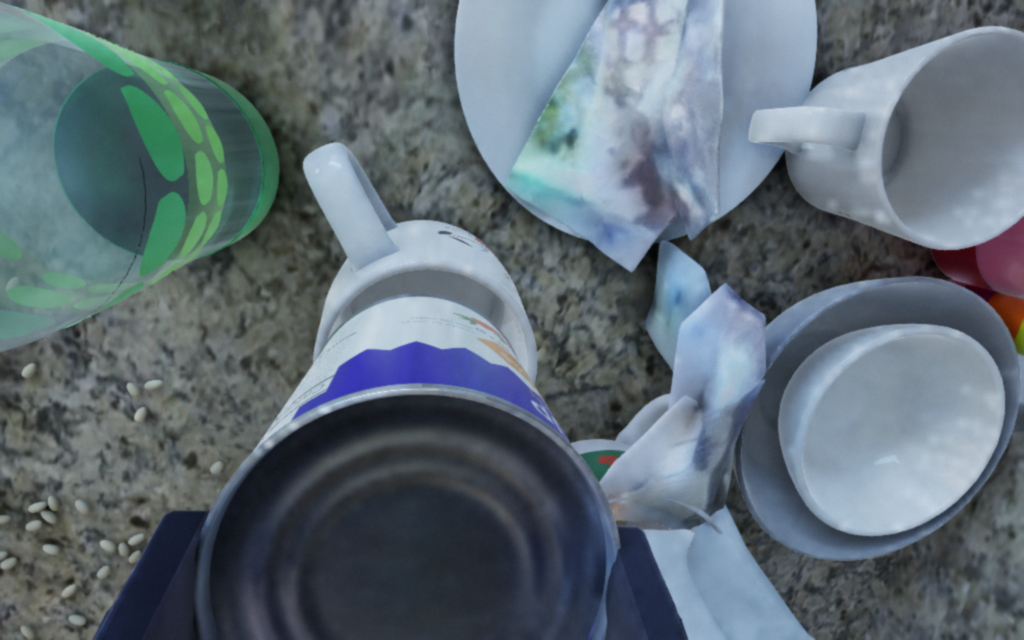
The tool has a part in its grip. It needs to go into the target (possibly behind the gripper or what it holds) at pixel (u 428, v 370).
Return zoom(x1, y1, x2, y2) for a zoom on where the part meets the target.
zoom(170, 90, 720, 640)
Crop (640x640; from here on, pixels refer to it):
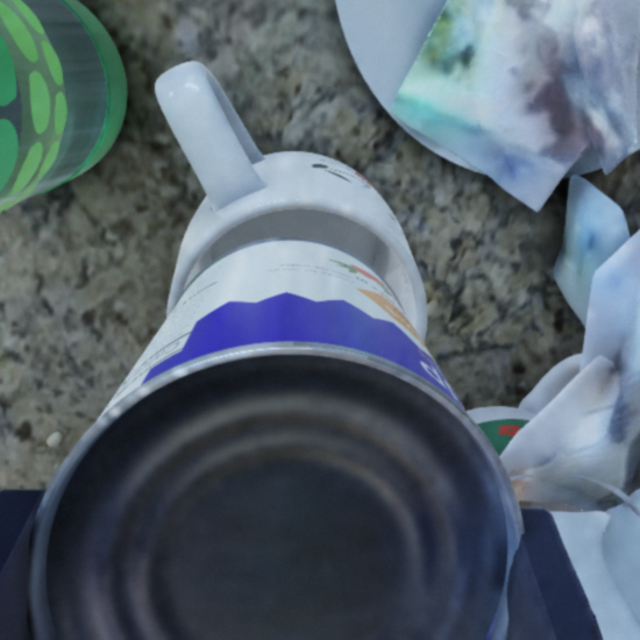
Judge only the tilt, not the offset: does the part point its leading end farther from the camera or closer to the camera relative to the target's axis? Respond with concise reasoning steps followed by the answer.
If it were straight, the part would be seen about 23° from end-on
It's seen about 18° from end-on
Its back end leans 23 - 18 = 5° closer to the camera, so its leading end points farther from the camera
Answer: farther
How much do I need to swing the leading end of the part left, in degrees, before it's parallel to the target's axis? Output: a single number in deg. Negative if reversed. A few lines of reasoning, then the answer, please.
Leading end at [290, 359]
50 mm back along its center line: [289, 423]
If it were straight, that would be at [292, 443]
The difference has a component of 2.3 px left
At about 4.29 px/mm, that's 2.3 / 4.29 = 0.5 mm
Its back end leans asin(0.5 / 50) = 1° that way, so its leading end points right
Answer: +1
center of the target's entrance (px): [300, 326]
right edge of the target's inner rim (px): [419, 318]
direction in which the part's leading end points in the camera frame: [-0.14, -0.18, 0.97]
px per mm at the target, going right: 3.0
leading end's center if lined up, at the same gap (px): [303, 359]
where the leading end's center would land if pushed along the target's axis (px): [289, 326]
